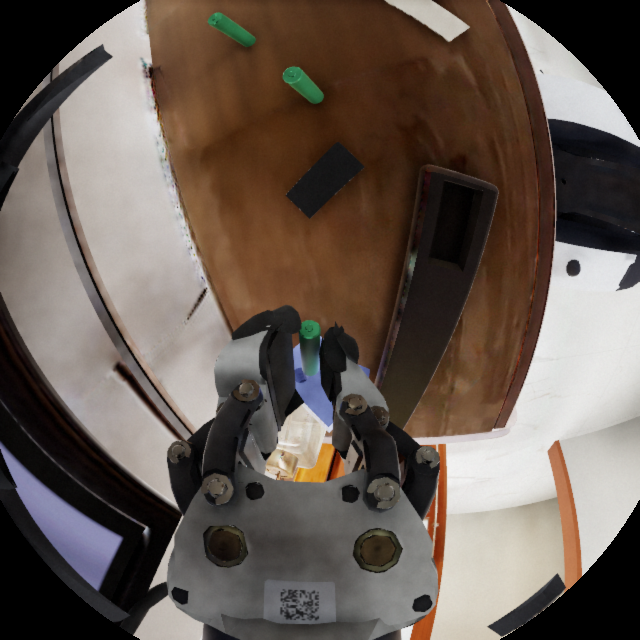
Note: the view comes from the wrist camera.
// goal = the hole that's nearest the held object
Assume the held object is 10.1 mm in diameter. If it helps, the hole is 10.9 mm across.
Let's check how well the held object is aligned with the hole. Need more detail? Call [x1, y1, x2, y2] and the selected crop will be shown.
[260, 320, 360, 420]
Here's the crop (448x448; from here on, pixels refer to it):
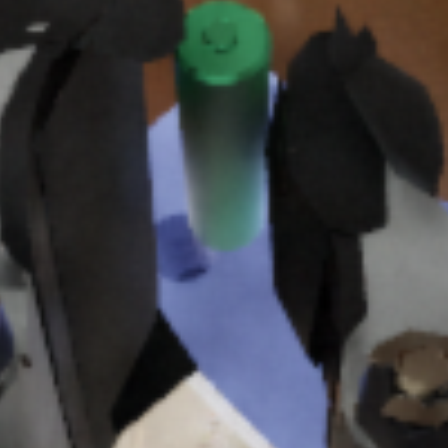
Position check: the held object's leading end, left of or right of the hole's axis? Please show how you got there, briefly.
Leading end at x=226, y=217, hole at x=181, y=247
Gap along the axis ≈ 18.3 mm
Pushed straight in, it lands at x=236, y=259
Its miss has a component of 48.9 px right
Scale that way ≈ 6.68 px/mm
Offset = 48.9 / 6.68 = 7.3 mm
Answer: right
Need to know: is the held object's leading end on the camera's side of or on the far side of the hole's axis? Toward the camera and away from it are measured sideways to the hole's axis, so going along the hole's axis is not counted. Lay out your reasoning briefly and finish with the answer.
Leading end at x=226, y=217, hole at x=181, y=247
Gap along the axis ≈ 18.3 mm
Pushed straight in, it lands at x=236, y=259
Its miss has a component of 27.5 px towards the camera
Scale that way ≈ 6.29 px/mm
Offset = 27.5 / 6.29 = 4.4 mm
Answer: camera's side
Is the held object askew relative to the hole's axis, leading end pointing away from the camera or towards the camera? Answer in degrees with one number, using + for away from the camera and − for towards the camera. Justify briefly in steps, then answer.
Leading end at x=226, y=217
30 mm back along its center line: x=223, y=107
If it were straight, that would be at x=204, y=124
The difference has a component of 12.1 px away from the camera
At about 8.14 px/mm, that's 12.1 / 8.14 = 1.5 mm
Its tail end leans asin(1.5 / 30) = 3° that way, so its leading end points towards the camera
Answer: -3
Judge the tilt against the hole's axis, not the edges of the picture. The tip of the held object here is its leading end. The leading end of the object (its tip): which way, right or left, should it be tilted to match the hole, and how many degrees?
Right, 5°
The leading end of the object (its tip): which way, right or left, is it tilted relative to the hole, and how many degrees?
Left, 5°
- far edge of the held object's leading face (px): x=215, y=185
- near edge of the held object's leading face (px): x=236, y=251
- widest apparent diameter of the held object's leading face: 75 px
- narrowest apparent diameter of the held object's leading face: 68 px
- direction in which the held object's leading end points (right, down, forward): [-0.02, 0.58, 0.82]
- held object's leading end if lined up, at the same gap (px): x=165, y=204
